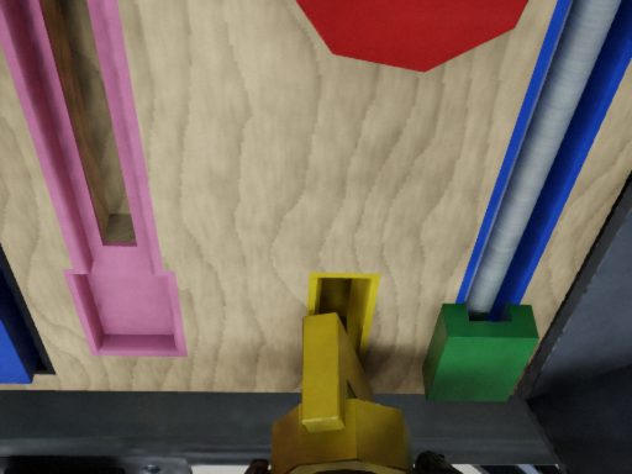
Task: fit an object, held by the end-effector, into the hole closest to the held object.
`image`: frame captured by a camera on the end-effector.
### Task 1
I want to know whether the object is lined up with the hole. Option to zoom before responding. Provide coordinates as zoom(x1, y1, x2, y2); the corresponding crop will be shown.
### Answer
zoom(200, 170, 500, 470)
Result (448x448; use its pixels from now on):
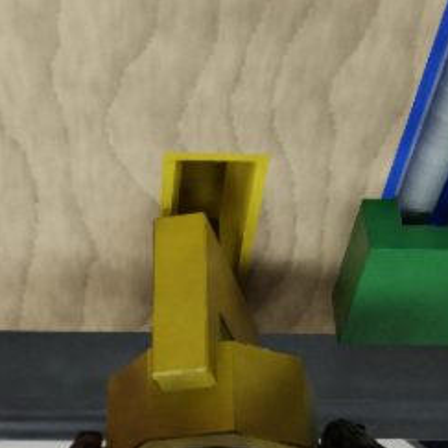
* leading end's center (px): x=210, y=277
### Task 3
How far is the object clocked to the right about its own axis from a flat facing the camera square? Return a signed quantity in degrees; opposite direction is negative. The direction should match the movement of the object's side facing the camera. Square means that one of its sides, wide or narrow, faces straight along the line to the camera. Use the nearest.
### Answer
-13
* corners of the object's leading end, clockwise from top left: x=152, y=217, x=204, y=210, x=258, y=329, x=214, y=334
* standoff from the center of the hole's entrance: 2 mm
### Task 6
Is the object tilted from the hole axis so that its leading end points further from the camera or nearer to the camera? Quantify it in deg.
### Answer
nearer, 2 degrees
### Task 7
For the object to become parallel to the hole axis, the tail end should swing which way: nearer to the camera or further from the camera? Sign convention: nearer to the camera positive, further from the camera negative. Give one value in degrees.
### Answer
+2
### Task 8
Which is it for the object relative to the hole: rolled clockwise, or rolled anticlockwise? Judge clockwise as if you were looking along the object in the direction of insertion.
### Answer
anticlockwise
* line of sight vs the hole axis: 58 degrees
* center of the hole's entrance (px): x=205, y=244
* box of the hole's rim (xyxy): [164, 161, 254, 313]
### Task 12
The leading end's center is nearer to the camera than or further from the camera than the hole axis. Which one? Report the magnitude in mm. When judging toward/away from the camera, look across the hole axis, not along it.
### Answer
further, 6 mm
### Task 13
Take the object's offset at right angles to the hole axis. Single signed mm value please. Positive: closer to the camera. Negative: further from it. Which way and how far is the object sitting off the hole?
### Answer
-6
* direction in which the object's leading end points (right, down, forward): [0.00, -0.80, 0.60]
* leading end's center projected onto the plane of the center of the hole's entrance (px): x=209, y=267
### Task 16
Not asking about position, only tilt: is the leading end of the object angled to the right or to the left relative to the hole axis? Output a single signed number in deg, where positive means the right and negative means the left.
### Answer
+1
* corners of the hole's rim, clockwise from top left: x=178, y=161, x=254, y=163, x=226, y=313, x=164, y=312
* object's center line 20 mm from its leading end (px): x=213, y=412
